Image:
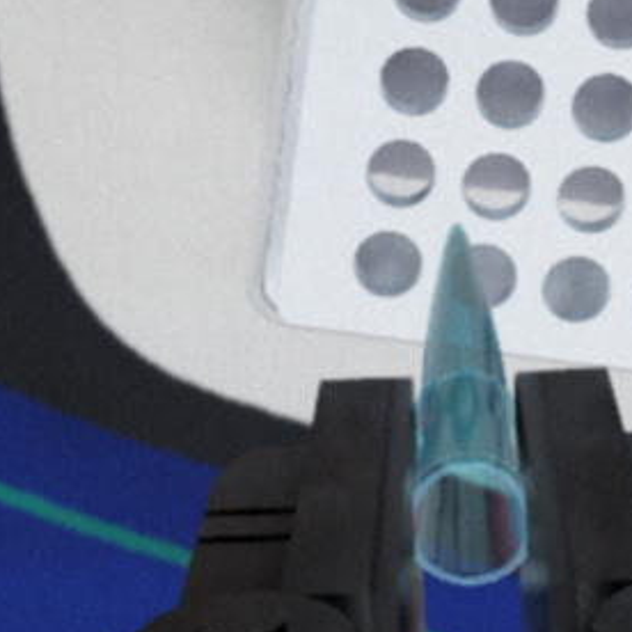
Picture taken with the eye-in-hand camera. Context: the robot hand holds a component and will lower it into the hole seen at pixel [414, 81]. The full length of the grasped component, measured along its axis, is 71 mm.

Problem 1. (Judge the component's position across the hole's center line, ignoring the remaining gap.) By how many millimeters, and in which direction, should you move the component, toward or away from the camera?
11 mm toward the camera
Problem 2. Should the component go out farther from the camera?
No
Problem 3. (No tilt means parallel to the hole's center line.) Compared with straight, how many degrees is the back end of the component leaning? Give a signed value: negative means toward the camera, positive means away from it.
-1.6°
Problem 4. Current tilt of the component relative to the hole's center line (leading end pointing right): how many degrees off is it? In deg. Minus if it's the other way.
-0.3
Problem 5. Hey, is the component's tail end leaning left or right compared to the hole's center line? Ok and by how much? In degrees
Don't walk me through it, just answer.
Right, 0.3°
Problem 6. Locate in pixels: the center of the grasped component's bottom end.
[457, 229]
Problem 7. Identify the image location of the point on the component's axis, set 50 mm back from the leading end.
[465, 410]
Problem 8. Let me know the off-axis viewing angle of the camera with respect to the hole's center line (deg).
14.0°
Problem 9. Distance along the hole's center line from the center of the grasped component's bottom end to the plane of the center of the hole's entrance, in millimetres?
Unclear from nearly end-on: about 8 to 32 mm. A look from the side would settle it.
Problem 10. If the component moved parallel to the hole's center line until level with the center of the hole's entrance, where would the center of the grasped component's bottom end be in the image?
[455, 182]
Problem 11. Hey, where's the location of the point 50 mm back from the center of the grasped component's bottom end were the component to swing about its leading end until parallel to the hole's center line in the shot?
[462, 426]
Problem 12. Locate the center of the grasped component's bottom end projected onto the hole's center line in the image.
[412, 121]
